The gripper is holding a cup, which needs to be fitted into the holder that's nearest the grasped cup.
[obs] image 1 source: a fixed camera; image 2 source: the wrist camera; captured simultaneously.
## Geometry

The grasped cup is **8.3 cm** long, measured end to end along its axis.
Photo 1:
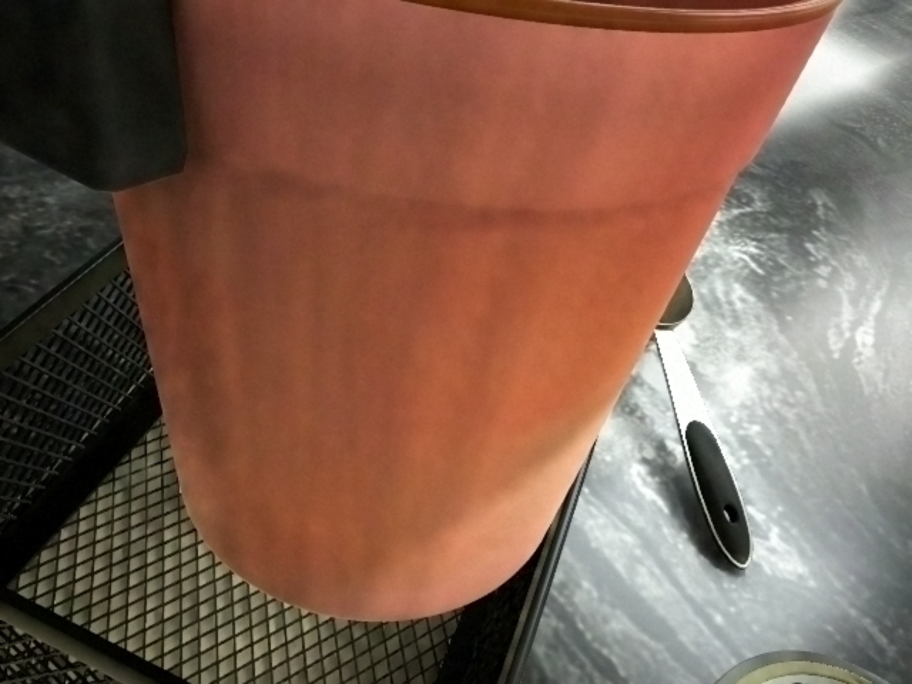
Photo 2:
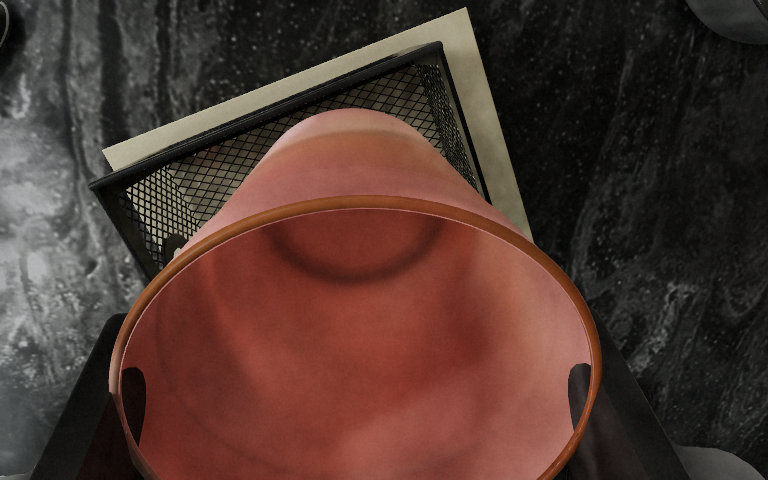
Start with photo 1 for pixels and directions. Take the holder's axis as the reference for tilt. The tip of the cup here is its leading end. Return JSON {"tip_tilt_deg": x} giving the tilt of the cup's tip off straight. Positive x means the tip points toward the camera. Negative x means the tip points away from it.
{"tip_tilt_deg": 6}
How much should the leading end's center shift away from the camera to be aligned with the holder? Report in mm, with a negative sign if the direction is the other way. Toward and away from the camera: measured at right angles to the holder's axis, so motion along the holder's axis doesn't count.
18.4
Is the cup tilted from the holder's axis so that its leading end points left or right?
right
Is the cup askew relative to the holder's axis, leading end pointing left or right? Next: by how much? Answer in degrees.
right, 7°
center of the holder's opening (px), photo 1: (319, 385)
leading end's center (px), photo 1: (372, 468)
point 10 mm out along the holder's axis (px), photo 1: (328, 346)
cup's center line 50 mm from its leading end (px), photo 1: (413, 182)
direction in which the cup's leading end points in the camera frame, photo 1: [-0.16, 0.78, 0.61]
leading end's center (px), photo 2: (353, 201)
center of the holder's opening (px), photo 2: (328, 258)
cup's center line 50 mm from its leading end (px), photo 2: (357, 297)
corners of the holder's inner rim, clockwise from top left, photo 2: (95, 188), (438, 48), (524, 318), (241, 426)
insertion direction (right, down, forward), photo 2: [-0.09, -0.34, 0.94]
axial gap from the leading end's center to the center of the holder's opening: 5.1 mm
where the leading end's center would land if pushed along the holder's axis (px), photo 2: (352, 197)
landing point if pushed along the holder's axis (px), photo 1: (365, 487)
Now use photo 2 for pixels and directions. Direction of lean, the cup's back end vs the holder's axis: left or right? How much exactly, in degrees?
left, 1°
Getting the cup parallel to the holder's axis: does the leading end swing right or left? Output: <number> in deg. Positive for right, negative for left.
-1
